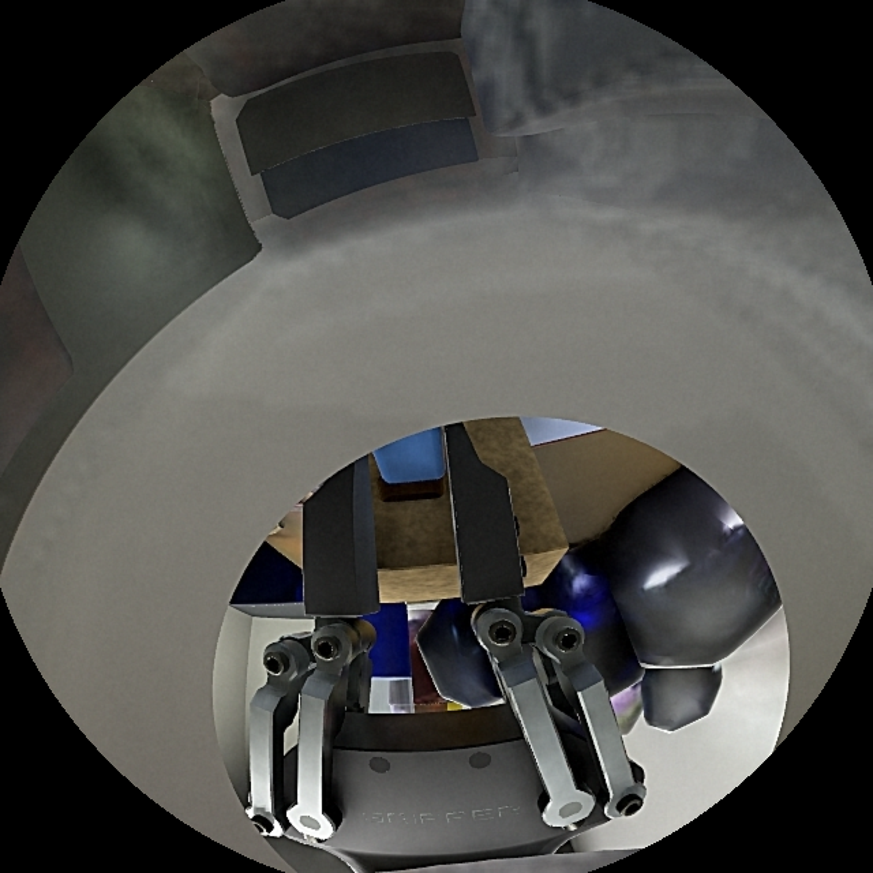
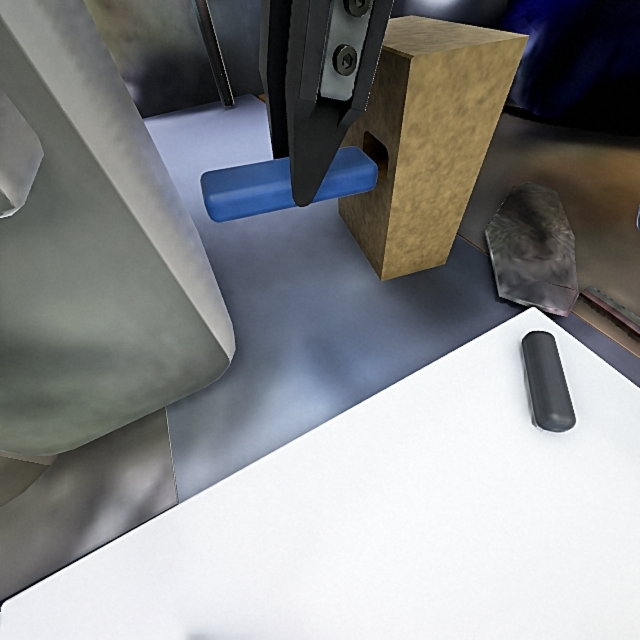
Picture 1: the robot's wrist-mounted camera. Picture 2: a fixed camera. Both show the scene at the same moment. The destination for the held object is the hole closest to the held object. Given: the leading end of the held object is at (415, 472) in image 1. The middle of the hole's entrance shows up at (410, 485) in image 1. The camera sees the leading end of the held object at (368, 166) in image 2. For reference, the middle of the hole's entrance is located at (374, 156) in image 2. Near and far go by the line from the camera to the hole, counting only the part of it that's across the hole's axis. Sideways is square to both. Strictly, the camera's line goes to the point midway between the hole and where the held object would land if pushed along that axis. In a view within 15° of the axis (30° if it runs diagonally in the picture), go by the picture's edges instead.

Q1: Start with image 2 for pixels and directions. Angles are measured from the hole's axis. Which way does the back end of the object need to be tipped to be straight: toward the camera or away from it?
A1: The back end needs to be tipped away from the camera.
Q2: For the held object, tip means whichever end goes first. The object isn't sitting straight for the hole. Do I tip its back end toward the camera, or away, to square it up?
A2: Away
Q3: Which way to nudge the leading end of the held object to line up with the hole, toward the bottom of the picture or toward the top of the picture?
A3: up
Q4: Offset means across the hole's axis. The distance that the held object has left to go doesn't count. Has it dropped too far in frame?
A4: Yes
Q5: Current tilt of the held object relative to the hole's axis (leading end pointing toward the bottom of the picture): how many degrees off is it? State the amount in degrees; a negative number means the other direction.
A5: 1
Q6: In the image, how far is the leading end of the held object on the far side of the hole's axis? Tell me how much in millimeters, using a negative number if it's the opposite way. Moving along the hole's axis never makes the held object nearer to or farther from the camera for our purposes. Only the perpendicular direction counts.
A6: 4
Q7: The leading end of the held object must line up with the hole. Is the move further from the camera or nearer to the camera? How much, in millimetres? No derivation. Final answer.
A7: nearer, 4 mm
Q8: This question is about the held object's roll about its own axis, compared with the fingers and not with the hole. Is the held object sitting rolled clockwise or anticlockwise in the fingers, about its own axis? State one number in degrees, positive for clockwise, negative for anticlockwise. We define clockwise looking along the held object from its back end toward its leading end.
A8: 1
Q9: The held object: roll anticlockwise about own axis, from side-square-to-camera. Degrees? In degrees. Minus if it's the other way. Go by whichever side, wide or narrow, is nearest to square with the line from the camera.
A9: -26
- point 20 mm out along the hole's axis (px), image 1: (405, 447)
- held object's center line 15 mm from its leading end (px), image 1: (409, 446)
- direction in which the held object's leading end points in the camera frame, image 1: [0.08, 0.66, 0.75]
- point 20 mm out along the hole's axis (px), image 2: (327, 166)
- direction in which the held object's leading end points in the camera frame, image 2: [0.94, -0.29, 0.20]
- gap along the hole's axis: 2 mm
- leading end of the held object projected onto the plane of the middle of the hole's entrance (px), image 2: (371, 166)
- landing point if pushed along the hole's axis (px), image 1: (415, 475)
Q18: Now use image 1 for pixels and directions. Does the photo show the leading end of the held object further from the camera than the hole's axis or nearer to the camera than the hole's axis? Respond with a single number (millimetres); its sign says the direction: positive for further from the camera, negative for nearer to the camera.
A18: 4
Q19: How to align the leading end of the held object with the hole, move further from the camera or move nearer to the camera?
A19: nearer
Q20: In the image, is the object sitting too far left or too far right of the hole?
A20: Right
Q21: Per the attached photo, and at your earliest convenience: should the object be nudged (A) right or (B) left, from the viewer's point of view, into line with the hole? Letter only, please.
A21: B
